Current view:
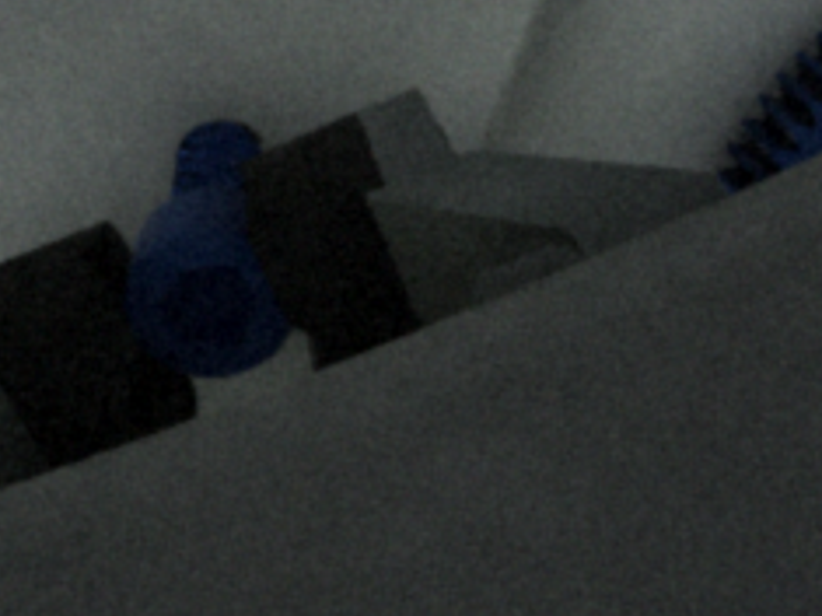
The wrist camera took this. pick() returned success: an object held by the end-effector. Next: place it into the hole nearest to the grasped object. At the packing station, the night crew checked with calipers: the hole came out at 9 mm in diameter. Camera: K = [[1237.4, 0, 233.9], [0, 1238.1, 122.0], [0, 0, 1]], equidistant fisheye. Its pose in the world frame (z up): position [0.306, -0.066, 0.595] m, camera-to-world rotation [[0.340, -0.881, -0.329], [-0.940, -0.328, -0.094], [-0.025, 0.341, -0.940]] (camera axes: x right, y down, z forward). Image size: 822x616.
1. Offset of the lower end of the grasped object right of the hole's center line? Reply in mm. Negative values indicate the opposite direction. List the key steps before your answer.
Leading end at (220, 158), hole at (223, 166)
Gap along the axis ≈ 0.3 mm
Pushed straight in, it lands at (220, 157)
Its miss has a component of 3.5 px left
Scale that way ≈ 10.64 px/mm
Offset = 3.5 / 10.64 = 0.3 mm
Answer: -0.3

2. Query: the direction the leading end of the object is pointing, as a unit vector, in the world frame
[0.02, 0.01, -1.00]

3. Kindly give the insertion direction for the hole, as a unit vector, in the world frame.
[0.00, 0.00, -1.00]

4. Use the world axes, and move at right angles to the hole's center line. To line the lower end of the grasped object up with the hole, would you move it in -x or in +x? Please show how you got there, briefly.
Move right ≈ 0.3 mm, along [0.26, -0.97, 0.00]
Move away from the camera ≈ 0.9 mm, along [-0.97, -0.26, 0.00]
x: 0.3 × 0.26 + 0.9 × -0.97 = -0.8 mm
Answer: -x

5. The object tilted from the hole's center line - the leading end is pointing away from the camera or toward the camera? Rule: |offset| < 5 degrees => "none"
none

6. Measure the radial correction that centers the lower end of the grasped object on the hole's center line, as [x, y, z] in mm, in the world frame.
[-0.7, -0.5, 0.0]
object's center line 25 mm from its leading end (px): (211, 288)
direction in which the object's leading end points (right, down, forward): [0.02, -0.36, 0.93]
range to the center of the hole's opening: 11.6 cm
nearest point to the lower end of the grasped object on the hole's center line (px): (223, 167)
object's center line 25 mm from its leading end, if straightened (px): (208, 281)
